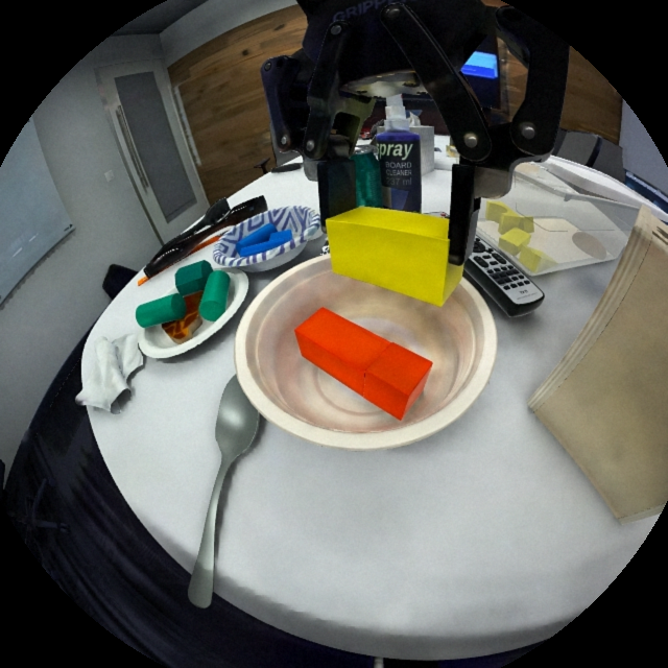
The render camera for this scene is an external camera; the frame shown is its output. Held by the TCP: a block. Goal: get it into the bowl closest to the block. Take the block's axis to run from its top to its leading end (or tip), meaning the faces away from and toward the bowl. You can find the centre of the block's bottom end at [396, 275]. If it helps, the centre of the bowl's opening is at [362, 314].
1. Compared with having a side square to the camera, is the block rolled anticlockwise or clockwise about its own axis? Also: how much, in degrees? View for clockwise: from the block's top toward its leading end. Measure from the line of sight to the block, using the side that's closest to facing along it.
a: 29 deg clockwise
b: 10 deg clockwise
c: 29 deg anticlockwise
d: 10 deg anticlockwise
a
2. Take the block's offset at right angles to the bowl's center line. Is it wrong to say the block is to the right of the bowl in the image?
No
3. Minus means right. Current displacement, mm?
-18.9 mm
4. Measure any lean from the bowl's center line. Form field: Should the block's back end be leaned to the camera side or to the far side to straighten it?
The back end should be leaned 7° to the camera side.
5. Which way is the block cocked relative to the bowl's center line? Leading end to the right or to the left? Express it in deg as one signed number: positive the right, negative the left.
0
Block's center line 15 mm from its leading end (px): [396, 247]
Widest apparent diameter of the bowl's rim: 238 px
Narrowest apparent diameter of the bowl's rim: 179 px
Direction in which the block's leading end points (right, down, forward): [0.12, 0.76, 0.64]
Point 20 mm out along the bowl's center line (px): [359, 286]
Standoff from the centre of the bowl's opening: 26.9 mm
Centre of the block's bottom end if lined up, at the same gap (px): [358, 275]
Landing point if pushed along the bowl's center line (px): [395, 314]
